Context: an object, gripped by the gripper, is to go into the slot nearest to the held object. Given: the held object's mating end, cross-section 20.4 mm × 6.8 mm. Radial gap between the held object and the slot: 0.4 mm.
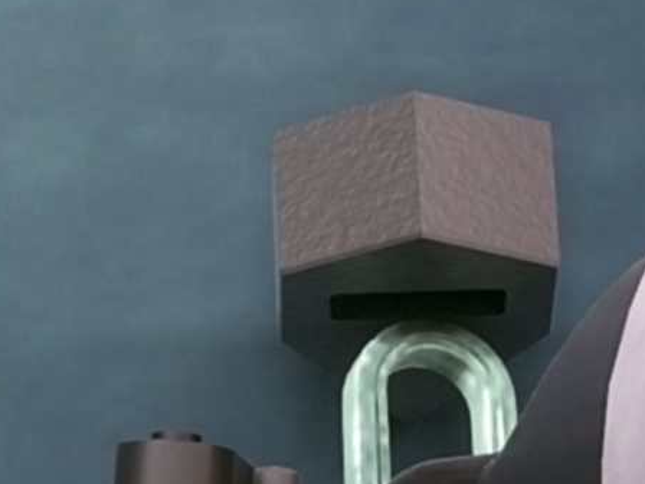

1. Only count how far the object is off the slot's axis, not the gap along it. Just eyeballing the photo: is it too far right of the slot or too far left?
It's too far right.

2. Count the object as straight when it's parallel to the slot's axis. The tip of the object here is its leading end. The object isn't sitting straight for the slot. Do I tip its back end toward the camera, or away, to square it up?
Away

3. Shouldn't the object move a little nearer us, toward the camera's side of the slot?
Yes

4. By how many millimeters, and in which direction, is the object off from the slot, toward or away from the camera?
6.3 mm away from the camera

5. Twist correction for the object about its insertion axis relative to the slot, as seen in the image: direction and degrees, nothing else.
counterclockwise 16°
